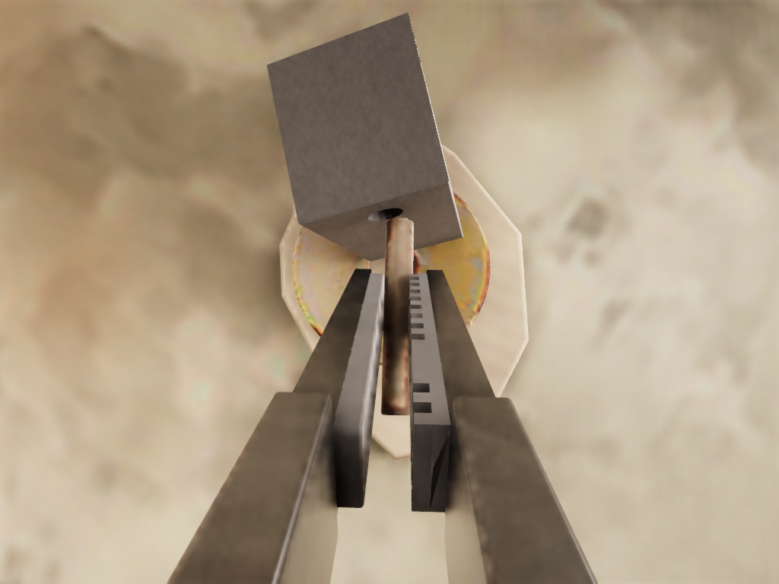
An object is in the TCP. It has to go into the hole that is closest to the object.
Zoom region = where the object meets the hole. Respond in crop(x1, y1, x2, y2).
crop(300, 170, 480, 350)
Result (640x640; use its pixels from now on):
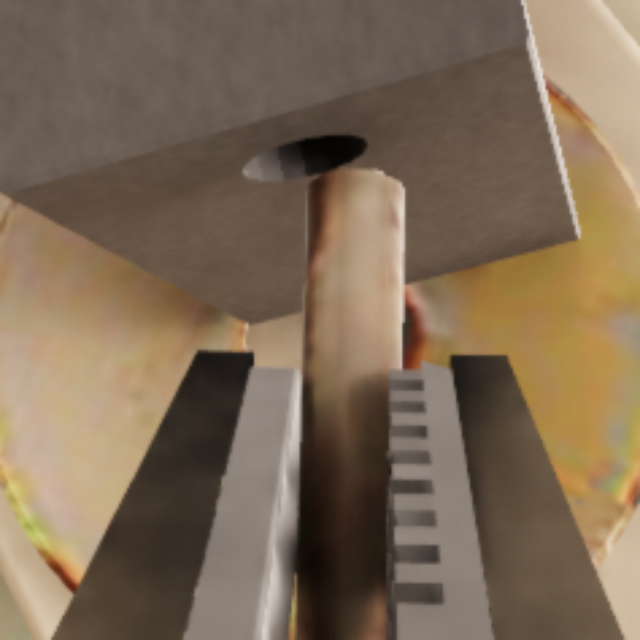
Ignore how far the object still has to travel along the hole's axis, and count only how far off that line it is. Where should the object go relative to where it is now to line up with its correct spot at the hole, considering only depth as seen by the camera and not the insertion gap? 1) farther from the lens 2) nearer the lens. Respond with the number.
1
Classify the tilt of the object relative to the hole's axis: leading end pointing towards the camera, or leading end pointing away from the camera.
Away
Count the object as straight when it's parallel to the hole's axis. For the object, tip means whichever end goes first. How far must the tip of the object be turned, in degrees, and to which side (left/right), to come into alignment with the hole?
13 degrees, left
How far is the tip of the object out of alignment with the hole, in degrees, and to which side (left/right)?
13 degrees, right
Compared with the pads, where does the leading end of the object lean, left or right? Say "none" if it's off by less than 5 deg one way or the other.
none
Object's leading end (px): (355, 185)
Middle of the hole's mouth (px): (305, 158)
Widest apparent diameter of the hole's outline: 127 px
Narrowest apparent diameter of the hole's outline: 37 px
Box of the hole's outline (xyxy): [243, 135, 367, 181]
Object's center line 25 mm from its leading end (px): (348, 563)
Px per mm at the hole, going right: 14.7
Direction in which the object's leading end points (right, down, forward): [0.02, -0.97, 0.25]
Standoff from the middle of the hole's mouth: 3.4 mm
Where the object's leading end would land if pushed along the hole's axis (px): (344, 137)
